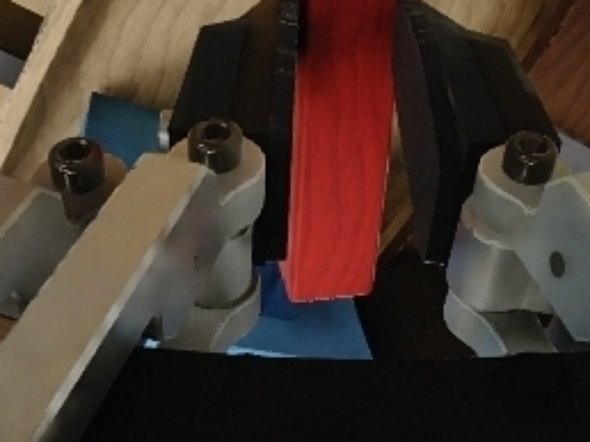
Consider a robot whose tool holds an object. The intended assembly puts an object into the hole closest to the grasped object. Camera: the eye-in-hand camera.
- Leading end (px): (322, 277)
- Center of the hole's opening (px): (248, 282)
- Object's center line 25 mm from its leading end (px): (330, 179)
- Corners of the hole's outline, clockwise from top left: (201, 243), (285, 261), (300, 322), (206, 306)
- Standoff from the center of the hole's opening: 10 mm
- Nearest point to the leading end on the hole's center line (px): (264, 250)
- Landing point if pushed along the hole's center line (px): (305, 307)
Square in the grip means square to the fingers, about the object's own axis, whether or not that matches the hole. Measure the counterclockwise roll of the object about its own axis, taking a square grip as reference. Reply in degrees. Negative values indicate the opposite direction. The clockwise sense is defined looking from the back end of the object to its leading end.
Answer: 12.2
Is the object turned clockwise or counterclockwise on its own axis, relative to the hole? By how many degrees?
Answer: 0.8° counterclockwise
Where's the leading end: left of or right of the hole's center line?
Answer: Right
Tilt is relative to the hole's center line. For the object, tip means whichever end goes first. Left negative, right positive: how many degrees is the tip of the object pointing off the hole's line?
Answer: 18.6°
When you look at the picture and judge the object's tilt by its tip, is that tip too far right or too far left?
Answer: The tip is too far right.
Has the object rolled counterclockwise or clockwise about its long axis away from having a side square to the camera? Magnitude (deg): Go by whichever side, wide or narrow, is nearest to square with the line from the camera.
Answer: 16.1° counterclockwise
